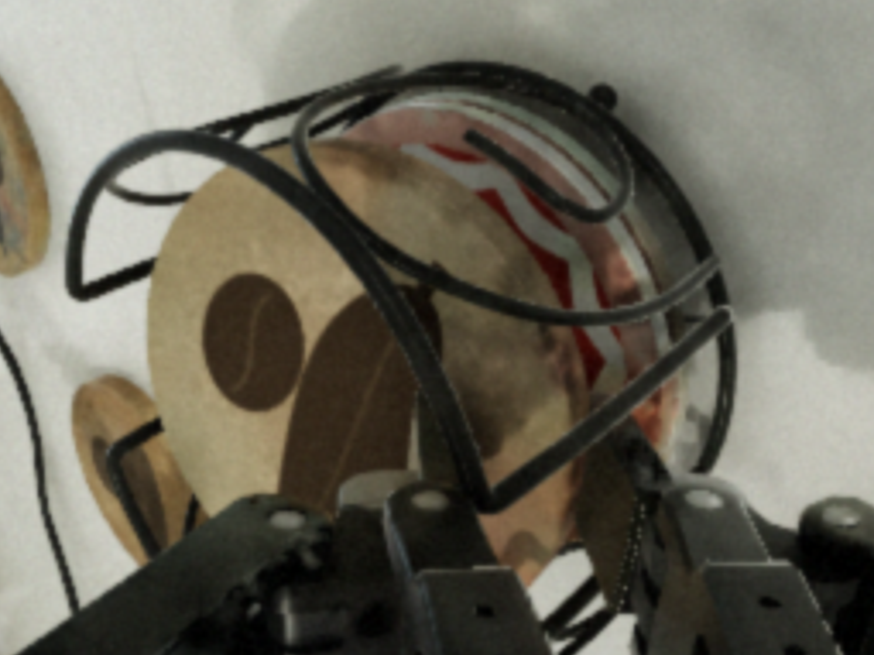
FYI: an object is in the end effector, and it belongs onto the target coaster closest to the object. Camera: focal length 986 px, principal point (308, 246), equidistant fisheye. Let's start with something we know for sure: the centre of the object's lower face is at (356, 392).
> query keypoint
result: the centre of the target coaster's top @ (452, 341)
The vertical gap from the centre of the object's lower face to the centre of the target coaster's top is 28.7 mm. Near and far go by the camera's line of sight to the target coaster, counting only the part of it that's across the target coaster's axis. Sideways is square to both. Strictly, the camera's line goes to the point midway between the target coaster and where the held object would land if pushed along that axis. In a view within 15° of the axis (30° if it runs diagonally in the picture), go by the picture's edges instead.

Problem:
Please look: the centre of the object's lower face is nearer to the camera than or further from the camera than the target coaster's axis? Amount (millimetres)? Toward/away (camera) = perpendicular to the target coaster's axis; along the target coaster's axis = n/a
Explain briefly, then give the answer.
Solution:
Leading end at (356, 392), target coaster at (452, 341)
Gap along the axis ≈ 28.7 mm
Pushed straight on, it lands at (451, 336)
Its miss has a component of 1.7 px nearer to the camera
Scale that way ≈ 3.15 px/mm
Offset = 1.7 / 3.15 = 0.5 mm
=> Nearer, 0.5 mm
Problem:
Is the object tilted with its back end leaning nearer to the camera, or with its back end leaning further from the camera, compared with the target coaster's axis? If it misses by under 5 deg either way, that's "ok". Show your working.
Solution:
If it were straight, the object would be seen about 54° from end-on
It's seen about 42° from end-on
Its back end leans 54 - 42 = 12° nearer to the camera, so its leading end points further from the camera
=> Nearer
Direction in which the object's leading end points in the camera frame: [0.62, -0.22, 0.76]
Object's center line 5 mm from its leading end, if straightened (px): (337, 402)
